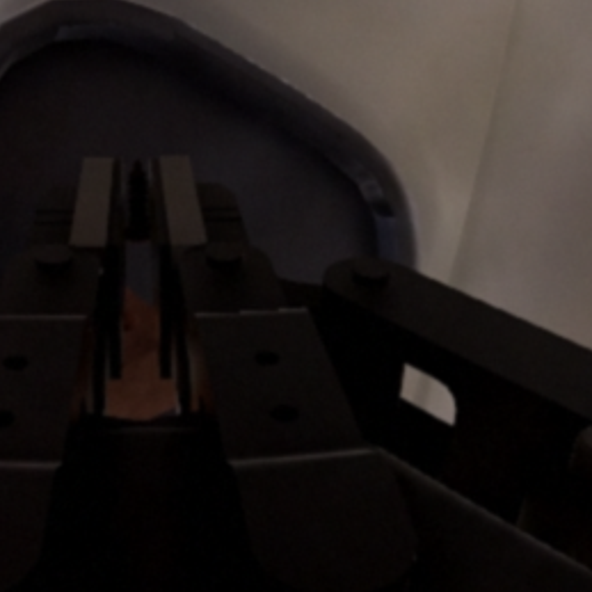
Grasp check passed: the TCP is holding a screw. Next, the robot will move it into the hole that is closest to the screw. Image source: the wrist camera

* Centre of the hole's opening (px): (121, 320)
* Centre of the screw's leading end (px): (138, 240)
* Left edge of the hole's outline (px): (102, 320)
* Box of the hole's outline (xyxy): [102, 309, 140, 331]
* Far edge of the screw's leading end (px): (138, 235)
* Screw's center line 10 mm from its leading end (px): (137, 185)
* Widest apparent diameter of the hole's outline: 37 px
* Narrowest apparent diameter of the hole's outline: 22 px
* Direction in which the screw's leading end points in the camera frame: [0.01, 0.99, 0.15]
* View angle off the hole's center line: 53.7°
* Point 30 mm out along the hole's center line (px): (119, 175)
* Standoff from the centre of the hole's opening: 16 mm
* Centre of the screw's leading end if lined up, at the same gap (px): (120, 248)
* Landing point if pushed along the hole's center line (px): (138, 311)

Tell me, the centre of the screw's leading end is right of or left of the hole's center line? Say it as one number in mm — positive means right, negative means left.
3

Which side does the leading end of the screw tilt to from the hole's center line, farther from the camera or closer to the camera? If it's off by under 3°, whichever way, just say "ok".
Closer

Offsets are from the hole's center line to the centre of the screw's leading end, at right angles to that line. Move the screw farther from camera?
No

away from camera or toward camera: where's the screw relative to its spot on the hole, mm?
away from camera, 3 mm

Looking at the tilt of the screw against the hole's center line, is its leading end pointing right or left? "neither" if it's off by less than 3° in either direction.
neither
